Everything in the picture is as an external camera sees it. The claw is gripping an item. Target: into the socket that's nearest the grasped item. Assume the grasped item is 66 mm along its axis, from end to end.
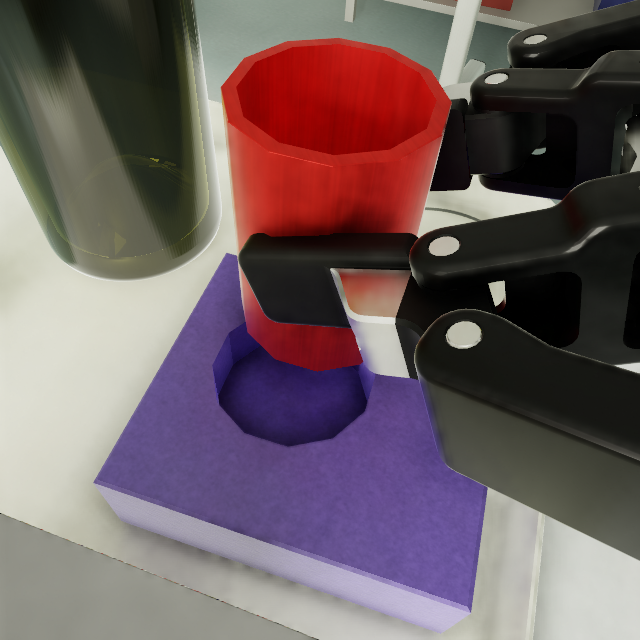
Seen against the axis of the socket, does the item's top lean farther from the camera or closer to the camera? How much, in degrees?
Farther, 1 deg

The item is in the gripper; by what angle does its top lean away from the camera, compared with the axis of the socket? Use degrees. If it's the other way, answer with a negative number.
1

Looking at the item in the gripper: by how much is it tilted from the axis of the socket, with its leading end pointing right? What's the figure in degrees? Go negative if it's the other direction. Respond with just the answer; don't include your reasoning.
0

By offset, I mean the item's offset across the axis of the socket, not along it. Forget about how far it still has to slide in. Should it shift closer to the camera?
Yes

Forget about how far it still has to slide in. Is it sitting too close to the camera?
No

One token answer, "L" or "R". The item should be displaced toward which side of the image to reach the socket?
L
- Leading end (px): [320, 305]
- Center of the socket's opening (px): [293, 370]
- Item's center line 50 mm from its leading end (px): [331, 161]
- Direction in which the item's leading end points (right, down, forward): [-0.05, 0.61, 0.79]
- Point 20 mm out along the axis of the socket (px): [294, 328]
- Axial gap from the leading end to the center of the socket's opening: 8.8 mm
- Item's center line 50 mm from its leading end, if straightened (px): [332, 162]
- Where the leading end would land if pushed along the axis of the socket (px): [319, 323]
